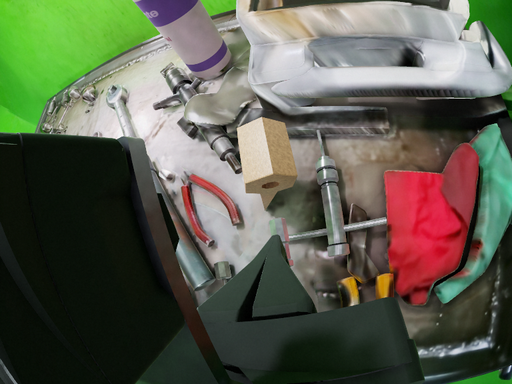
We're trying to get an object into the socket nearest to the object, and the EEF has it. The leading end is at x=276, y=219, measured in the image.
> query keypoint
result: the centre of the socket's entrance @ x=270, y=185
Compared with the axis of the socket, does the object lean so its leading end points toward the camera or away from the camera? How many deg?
4° away
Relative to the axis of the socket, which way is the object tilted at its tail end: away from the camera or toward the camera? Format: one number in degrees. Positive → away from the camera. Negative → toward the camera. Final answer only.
-4
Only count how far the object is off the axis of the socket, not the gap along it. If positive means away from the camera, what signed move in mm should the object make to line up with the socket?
-3.8 mm
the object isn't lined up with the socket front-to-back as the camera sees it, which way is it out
back, away from the camera
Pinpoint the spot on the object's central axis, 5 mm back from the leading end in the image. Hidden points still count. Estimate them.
x=278, y=226
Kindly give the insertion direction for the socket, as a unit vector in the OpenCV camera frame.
[-0.15, -0.94, 0.31]
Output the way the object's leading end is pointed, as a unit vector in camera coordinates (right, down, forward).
[-0.14, -0.91, 0.38]
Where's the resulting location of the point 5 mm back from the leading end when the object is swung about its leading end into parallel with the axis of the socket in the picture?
x=278, y=226
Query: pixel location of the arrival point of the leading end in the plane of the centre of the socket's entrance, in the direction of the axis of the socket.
x=270, y=187
